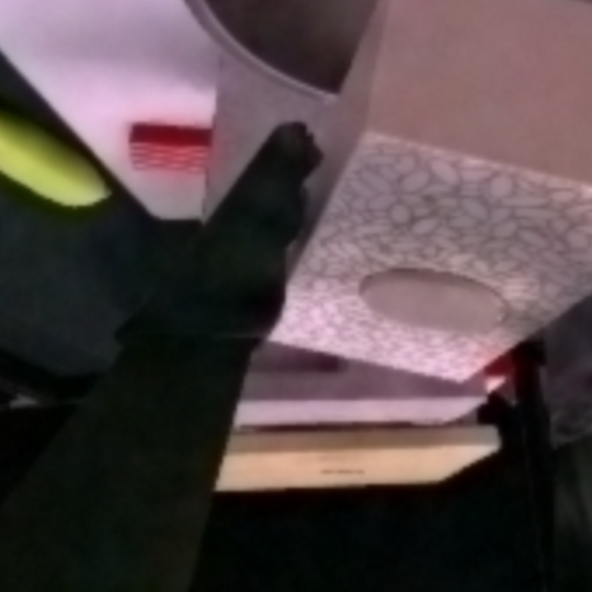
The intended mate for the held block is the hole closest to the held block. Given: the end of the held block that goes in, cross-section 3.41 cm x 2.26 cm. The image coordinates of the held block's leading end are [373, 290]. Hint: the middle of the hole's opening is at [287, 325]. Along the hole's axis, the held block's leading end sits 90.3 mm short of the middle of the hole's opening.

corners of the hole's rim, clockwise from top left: [227, 281], [348, 284], [348, 371], [218, 372]

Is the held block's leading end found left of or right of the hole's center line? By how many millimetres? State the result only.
right, 6.4 mm

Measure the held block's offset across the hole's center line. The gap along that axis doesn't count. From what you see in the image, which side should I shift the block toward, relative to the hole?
The left

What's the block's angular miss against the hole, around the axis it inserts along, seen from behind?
11 degrees clockwise

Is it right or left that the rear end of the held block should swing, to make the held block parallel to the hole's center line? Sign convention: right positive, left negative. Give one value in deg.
0

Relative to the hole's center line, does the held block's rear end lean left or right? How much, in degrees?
0 degrees
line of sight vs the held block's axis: 20 degrees
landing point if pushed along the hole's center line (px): [304, 396]
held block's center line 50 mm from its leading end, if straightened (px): [458, 159]

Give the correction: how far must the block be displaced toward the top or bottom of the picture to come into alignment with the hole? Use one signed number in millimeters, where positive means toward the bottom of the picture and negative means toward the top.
-17.3 mm

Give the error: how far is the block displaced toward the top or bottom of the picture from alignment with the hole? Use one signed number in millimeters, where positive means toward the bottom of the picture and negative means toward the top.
+17.3 mm
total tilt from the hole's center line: 0 degrees
